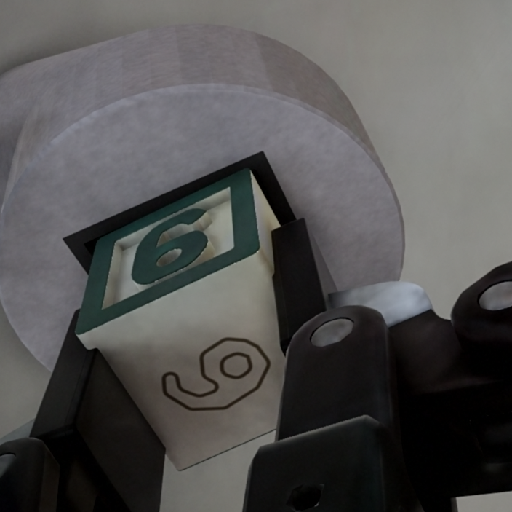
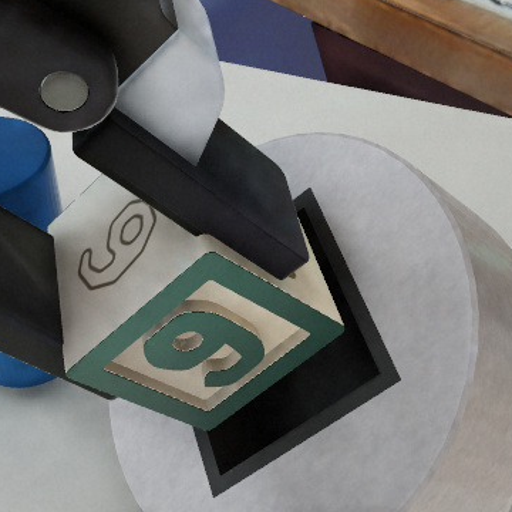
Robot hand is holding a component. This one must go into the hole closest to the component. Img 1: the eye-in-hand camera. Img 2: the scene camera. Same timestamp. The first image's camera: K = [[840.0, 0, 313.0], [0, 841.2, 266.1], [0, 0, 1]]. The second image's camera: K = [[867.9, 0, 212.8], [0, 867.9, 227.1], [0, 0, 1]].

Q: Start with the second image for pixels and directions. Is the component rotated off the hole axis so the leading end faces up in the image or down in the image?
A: Down
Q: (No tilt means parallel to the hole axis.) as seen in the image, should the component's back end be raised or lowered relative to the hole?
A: it should be lowered.
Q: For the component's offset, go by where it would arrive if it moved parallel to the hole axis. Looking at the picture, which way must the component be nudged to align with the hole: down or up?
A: Down
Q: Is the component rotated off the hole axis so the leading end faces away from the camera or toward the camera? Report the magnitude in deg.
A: Toward, 6°
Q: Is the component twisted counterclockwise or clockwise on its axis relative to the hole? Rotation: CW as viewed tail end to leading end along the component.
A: Counterclockwise
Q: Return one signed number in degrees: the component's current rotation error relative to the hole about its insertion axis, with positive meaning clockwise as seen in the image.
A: -2
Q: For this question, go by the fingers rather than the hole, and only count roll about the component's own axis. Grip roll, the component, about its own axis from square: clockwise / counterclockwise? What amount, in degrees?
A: Counterclockwise, 2°
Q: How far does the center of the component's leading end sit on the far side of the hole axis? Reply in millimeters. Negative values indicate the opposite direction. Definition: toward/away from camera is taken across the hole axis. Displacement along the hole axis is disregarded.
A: 1.3
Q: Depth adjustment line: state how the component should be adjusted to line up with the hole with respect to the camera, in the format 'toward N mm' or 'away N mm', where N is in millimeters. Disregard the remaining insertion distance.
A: toward 1.3 mm
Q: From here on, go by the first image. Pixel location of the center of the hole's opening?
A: (209, 275)
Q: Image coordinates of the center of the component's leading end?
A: (212, 270)
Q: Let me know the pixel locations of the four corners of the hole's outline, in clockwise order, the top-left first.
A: (82, 243), (255, 168), (322, 303), (169, 367)
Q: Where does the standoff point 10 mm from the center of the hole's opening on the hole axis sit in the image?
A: (213, 308)
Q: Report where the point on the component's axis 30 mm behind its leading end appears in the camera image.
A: (216, 369)
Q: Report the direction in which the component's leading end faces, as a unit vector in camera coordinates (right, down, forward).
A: [-0.12, -0.49, 0.86]
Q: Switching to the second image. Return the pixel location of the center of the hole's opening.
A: (263, 338)
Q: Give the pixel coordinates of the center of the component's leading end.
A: (251, 309)
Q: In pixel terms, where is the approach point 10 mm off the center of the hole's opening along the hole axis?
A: (225, 324)
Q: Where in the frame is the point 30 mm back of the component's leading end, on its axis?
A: (117, 238)
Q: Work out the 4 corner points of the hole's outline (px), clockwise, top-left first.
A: (169, 309), (303, 206), (380, 374), (220, 476)
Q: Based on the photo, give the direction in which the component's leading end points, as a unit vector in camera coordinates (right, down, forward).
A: [0.68, 0.41, 0.62]
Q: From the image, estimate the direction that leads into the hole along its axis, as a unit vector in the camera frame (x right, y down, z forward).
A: [0.64, 0.31, 0.70]
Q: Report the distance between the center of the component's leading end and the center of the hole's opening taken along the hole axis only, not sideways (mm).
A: 3.9 mm
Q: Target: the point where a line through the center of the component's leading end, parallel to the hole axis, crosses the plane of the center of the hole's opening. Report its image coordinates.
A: (265, 315)
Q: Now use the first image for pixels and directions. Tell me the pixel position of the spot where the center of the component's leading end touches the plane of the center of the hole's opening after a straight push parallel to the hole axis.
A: (210, 257)
